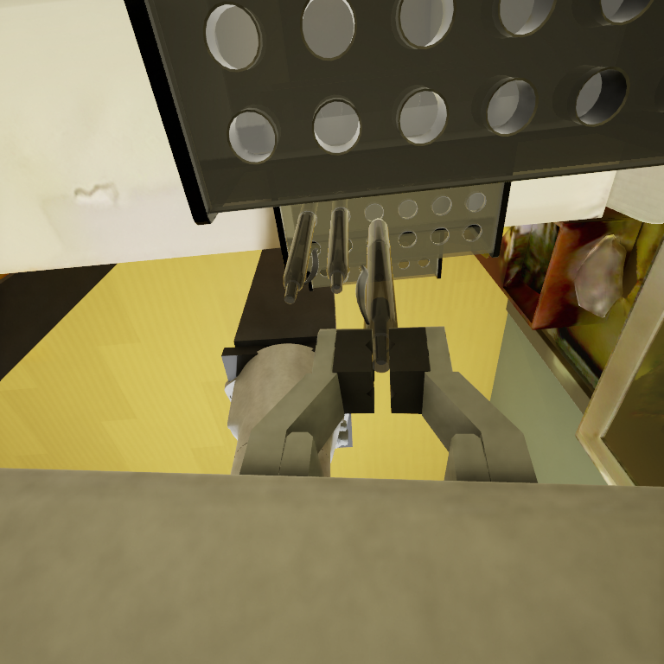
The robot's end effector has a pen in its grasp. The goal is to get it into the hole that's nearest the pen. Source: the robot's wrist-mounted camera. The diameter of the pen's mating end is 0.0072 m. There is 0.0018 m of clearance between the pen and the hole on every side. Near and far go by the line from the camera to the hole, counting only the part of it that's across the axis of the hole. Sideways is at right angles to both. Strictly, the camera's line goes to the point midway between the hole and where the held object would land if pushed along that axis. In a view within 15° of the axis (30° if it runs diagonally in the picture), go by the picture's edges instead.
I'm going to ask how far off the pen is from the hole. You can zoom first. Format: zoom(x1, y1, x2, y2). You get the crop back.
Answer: zoom(350, 170, 450, 270)
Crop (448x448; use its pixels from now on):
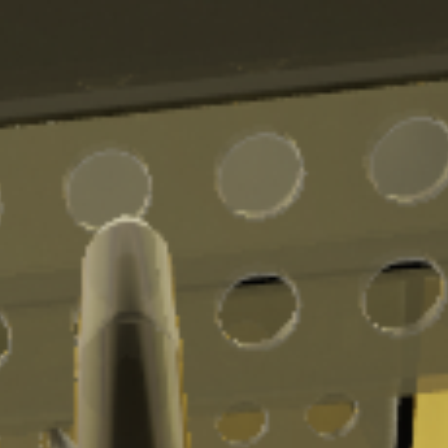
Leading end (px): [125, 229]
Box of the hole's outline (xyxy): [68, 153, 149, 233]
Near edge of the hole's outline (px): [96, 155]
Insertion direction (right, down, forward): [-0.02, -0.57, 0.82]
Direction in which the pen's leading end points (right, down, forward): [0.10, -0.51, 0.86]
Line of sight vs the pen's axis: 15 degrees
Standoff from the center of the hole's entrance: 16.4 mm
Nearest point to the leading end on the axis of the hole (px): [123, 235]
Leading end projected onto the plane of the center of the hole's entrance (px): [111, 187]
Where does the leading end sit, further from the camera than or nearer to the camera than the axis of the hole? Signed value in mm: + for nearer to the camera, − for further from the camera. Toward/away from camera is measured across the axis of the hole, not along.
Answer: 0.7
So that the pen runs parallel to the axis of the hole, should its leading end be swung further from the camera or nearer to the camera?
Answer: Nearer
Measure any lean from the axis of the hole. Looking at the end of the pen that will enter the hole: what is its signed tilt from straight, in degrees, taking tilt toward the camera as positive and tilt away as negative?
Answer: -7°
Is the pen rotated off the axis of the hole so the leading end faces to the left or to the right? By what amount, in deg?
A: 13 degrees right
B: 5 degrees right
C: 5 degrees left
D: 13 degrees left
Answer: B
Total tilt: 8 degrees
